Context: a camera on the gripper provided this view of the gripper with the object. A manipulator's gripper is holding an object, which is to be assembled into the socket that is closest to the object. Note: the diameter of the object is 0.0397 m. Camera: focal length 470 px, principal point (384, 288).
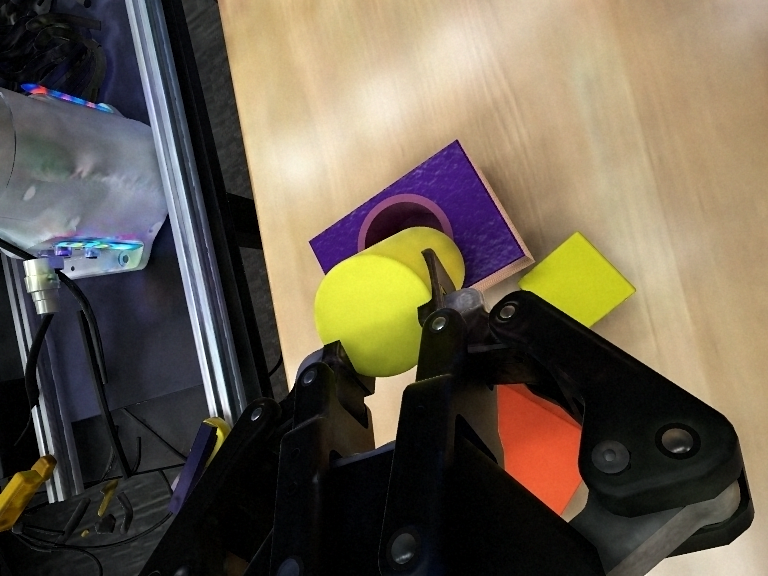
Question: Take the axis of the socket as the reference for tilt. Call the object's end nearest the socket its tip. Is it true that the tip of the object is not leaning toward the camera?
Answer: Yes
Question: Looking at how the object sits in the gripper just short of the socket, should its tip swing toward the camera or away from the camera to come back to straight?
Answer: Its tip should swing 9° toward the camera.
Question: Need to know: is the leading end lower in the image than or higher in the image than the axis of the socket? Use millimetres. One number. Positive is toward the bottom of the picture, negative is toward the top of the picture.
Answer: 10
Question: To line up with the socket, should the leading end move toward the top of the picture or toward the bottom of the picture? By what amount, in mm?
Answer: 10 mm up
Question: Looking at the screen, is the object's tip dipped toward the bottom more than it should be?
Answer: No
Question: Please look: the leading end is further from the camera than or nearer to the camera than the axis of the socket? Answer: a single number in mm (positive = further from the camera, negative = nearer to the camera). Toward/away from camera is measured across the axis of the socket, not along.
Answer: -13
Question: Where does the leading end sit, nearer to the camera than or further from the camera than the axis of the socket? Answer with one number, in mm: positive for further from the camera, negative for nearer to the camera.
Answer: -13
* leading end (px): (421, 269)
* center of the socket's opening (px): (403, 244)
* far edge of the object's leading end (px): (379, 262)
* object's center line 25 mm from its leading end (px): (409, 281)
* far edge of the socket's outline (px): (365, 237)
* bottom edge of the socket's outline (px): (395, 286)
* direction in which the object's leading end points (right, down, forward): [0.27, -0.23, 0.93]
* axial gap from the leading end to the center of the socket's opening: 6 mm
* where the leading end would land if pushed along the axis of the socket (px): (425, 270)
